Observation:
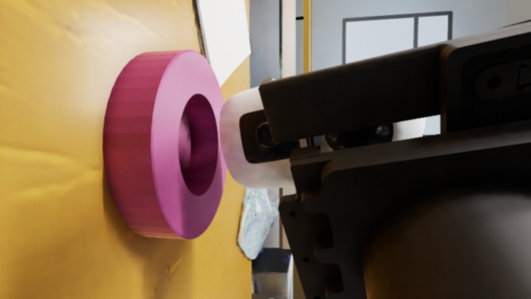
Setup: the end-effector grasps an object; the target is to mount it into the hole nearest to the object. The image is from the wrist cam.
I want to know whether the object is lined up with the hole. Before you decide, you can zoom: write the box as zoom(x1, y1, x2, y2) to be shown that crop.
zoom(130, 70, 310, 250)
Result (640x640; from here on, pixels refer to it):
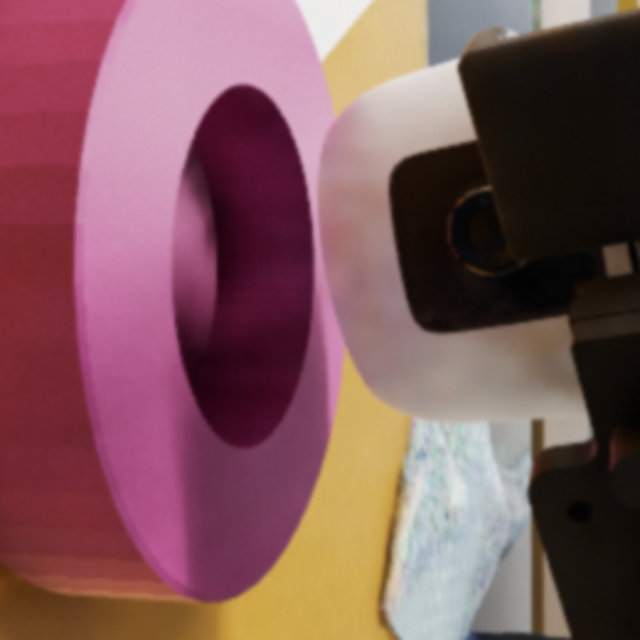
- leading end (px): (368, 262)
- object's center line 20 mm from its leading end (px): (469, 244)
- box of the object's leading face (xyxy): [311, 117, 412, 408]
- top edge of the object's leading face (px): (344, 118)
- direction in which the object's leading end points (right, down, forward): [-0.97, 0.17, 0.19]
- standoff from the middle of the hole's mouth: 20.5 mm
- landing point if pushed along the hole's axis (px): (265, 262)
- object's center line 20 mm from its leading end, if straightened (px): (471, 262)
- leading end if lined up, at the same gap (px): (359, 267)

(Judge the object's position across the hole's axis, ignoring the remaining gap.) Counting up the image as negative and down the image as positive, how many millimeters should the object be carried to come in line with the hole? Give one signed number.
+0.9 mm

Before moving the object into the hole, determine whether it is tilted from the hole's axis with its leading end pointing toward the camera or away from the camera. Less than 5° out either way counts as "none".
none

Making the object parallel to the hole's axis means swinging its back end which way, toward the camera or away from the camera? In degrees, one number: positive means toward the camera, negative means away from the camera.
-1

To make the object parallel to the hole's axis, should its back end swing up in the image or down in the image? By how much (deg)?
down, 10°

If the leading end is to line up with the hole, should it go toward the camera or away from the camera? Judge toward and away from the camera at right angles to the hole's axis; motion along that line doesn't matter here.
toward

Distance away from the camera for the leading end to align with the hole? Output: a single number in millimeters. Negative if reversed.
-5.5
